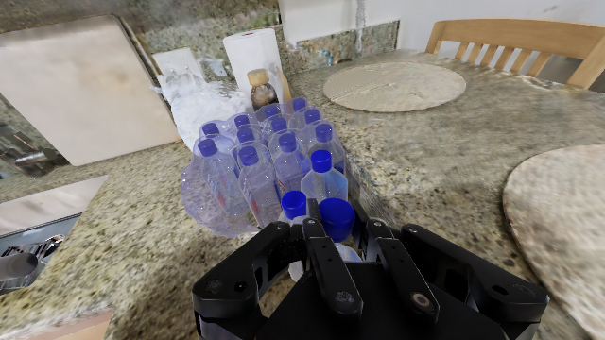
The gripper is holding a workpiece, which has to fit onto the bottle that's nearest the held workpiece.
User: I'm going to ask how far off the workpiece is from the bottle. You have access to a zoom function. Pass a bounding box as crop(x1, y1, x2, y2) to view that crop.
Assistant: crop(280, 200, 380, 300)
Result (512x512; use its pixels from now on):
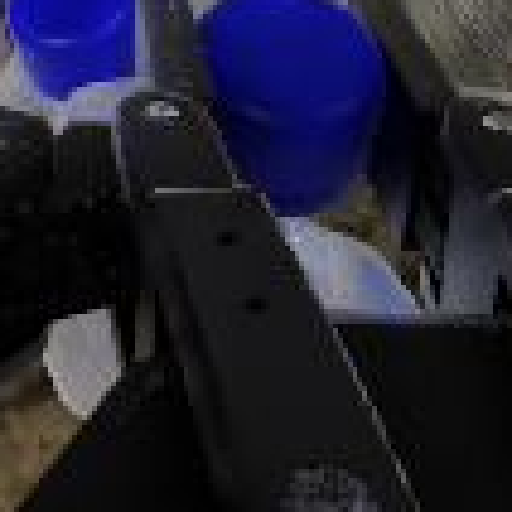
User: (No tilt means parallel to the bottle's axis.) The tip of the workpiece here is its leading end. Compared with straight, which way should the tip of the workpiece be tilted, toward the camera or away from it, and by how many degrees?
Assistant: Away from the camera, 7°
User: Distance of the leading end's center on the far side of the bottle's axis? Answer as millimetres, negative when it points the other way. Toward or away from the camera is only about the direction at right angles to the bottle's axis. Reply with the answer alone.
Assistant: 9
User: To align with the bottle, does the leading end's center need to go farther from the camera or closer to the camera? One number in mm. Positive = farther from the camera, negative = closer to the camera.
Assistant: -9
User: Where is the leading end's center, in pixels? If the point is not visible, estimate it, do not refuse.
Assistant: (271, 137)
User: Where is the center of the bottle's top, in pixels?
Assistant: (283, 275)
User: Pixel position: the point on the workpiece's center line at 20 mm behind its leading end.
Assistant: (288, 46)
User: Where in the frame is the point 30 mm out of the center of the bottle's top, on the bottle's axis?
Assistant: (277, 181)
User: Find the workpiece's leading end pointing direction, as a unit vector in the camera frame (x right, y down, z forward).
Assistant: [-0.04, 0.82, 0.57]
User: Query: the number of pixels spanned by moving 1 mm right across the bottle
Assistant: 6.0
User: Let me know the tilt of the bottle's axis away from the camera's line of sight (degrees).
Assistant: 25°
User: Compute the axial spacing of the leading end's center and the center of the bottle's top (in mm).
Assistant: 28 mm
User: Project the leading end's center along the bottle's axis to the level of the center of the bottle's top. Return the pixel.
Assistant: (277, 226)
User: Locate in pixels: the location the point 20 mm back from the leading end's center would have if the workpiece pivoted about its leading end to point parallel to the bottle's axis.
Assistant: (266, 60)
